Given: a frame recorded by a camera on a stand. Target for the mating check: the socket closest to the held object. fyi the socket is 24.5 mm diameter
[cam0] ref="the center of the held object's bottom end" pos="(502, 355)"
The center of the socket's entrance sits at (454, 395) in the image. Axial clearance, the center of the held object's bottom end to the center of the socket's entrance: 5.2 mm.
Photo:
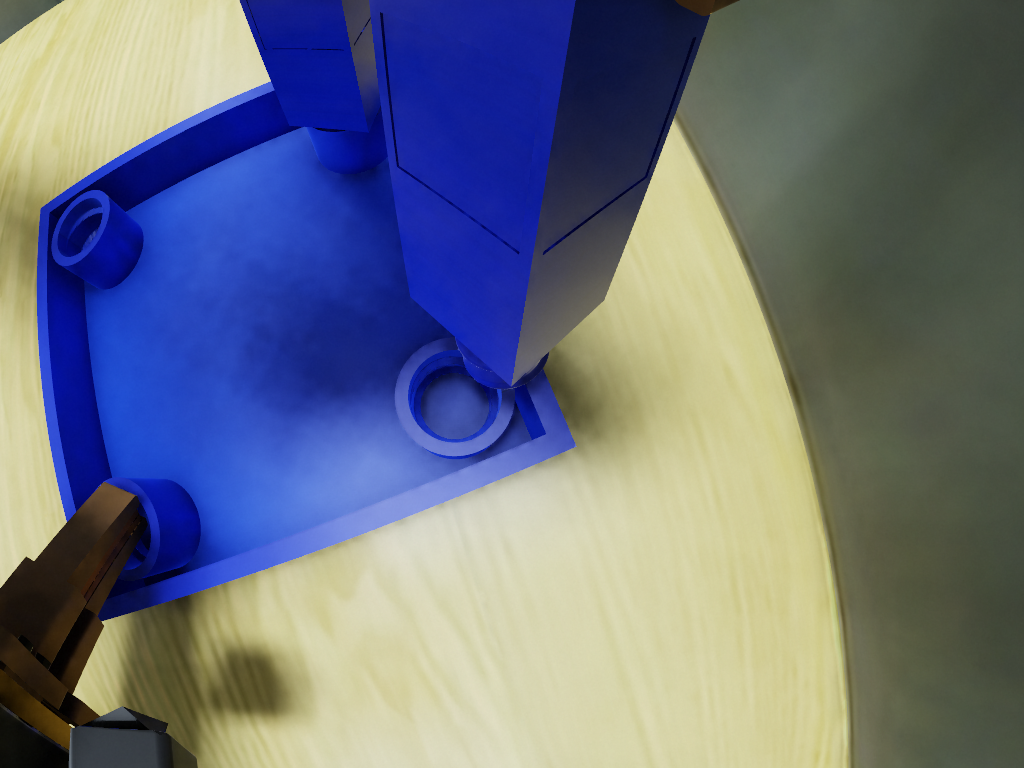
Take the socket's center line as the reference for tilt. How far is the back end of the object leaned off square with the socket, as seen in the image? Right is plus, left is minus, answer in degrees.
-1.8°
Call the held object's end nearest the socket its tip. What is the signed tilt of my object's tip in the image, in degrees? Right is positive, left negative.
1.8°
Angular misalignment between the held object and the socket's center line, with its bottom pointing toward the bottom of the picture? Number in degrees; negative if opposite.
+14.7
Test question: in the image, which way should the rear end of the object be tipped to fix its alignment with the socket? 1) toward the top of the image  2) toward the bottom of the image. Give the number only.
2
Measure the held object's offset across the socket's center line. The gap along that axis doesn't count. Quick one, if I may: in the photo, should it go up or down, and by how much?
Down, 9.8 mm
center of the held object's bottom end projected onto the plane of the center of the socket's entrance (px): (500, 360)
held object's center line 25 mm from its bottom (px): (508, 298)
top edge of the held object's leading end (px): (501, 321)
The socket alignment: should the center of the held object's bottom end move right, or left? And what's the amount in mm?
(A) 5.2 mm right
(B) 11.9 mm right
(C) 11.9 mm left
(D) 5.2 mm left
C
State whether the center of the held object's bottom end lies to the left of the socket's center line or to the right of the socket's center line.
right
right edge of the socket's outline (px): (502, 396)
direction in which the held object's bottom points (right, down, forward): [-0.07, 0.43, 0.90]
